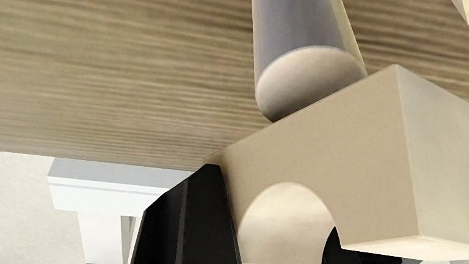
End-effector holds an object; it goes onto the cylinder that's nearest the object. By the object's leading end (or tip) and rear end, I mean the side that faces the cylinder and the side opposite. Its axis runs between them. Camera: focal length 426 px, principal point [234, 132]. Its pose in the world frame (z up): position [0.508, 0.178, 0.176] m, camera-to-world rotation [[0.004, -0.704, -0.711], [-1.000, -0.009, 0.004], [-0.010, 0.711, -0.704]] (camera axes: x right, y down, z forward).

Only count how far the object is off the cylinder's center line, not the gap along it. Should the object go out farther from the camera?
No

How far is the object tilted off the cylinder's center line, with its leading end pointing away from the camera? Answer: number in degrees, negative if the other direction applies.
-21

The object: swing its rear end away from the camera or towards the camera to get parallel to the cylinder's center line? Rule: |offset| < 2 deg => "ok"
towards

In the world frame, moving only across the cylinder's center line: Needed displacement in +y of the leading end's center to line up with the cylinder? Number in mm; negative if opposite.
0.3

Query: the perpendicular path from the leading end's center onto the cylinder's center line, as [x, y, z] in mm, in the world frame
[0.6, 0.3, 0.0]

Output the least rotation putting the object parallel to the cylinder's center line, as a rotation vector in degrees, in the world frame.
[0, 22, 0]

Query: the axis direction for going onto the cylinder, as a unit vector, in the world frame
[0.00, 0.00, -1.00]

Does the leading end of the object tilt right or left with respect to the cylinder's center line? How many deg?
6 deg right

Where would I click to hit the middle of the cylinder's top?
[311, 94]

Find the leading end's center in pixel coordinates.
[320, 136]

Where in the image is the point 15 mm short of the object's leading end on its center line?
[324, 198]

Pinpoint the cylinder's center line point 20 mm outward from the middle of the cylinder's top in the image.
[322, 151]

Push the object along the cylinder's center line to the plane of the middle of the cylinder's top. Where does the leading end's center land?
[312, 96]

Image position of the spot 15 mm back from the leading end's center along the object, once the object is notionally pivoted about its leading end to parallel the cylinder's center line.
[329, 186]

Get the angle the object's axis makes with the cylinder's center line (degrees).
22
